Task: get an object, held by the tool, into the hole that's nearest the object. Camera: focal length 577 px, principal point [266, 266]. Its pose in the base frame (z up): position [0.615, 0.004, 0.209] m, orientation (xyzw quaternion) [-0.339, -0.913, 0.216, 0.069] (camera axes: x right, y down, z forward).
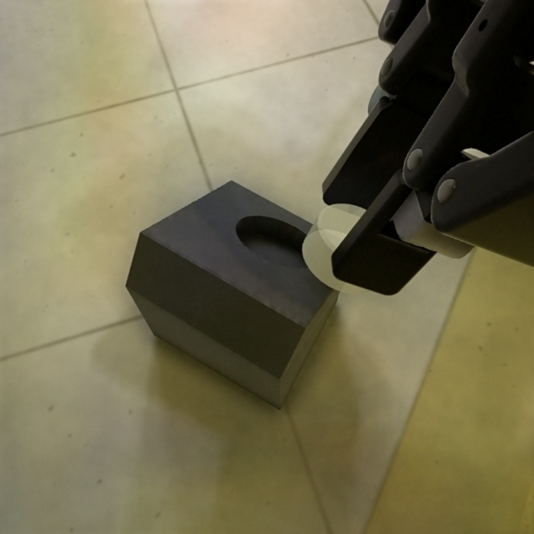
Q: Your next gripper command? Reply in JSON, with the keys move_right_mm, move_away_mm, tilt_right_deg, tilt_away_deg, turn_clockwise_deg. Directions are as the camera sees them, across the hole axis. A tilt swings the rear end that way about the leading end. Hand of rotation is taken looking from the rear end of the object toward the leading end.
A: {"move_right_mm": -21.5, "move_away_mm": 5.7, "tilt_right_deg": -4, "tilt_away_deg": 13, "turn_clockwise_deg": 0}
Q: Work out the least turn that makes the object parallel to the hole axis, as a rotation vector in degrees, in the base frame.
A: [8, -10, 4]
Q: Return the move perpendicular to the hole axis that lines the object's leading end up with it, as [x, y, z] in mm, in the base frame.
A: [5.2, -21.6, 0.1]
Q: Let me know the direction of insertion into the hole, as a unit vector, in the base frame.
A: [0.58, 0.14, -0.80]
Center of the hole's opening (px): [278, 240]
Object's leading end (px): [341, 260]
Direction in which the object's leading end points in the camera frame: [-0.33, 0.64, 0.69]
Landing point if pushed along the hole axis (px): [333, 275]
